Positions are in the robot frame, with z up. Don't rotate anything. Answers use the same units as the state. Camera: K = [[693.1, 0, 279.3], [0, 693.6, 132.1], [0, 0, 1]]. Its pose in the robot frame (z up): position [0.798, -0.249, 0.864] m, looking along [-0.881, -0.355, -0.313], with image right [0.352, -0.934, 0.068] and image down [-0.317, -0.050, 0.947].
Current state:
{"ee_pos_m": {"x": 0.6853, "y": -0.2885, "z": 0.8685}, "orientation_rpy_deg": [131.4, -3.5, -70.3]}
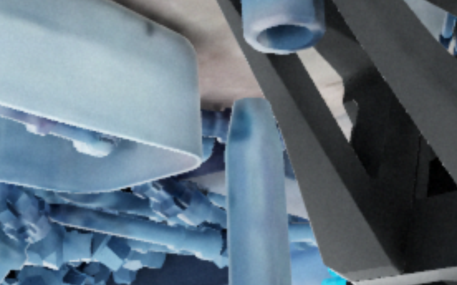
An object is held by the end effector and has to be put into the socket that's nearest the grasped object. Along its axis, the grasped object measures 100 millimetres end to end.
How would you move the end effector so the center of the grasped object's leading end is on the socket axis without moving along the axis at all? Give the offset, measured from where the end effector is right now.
{"x": 0.0049, "y": -0.0057, "z": 0.0000}
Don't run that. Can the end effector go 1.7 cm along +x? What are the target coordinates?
{"x": 0.7023, "y": -0.2885, "z": 0.8685}
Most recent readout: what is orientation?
[131.4, -3.5, -70.3]
